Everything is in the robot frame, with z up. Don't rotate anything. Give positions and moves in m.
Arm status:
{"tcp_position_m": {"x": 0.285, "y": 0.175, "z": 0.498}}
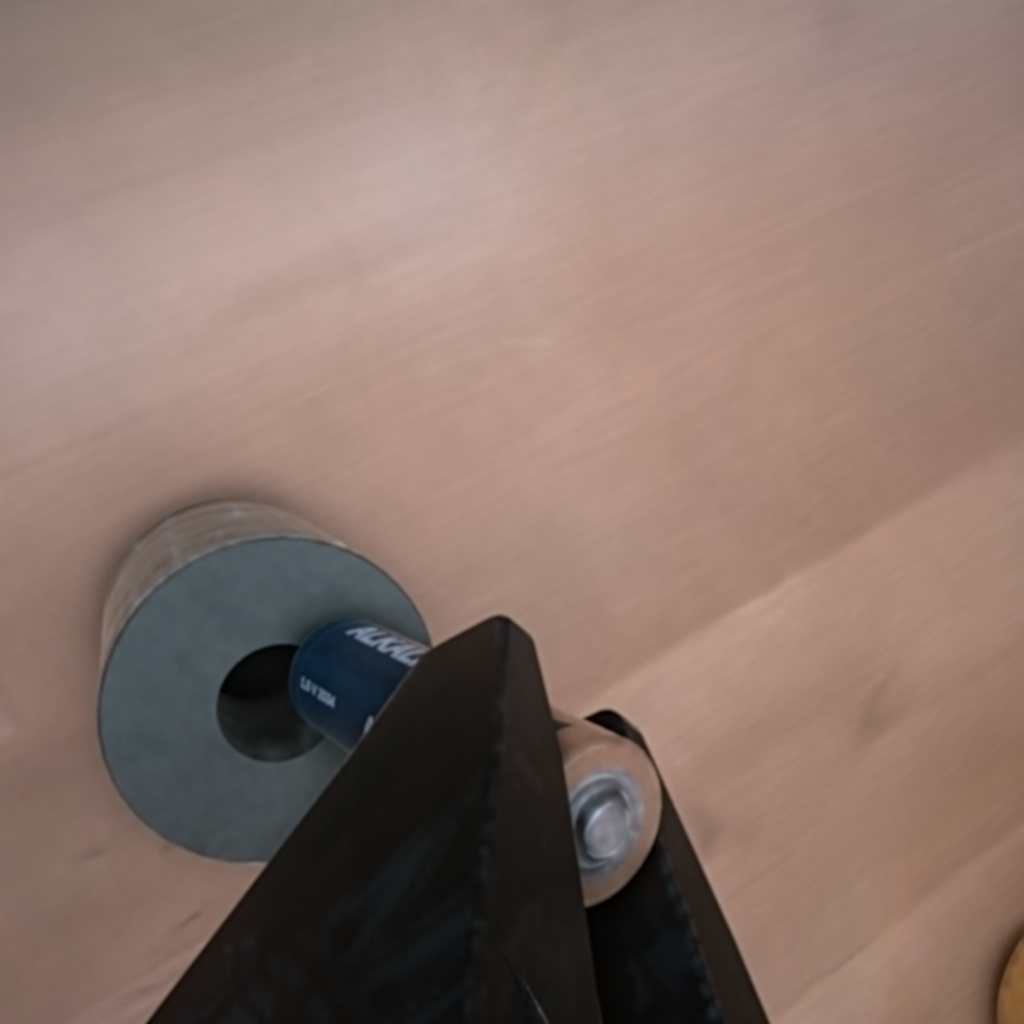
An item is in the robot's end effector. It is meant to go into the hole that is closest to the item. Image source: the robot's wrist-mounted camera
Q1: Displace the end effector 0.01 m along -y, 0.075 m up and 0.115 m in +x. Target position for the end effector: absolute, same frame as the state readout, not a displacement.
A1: {"x": 0.400, "y": 0.165, "z": 0.573}
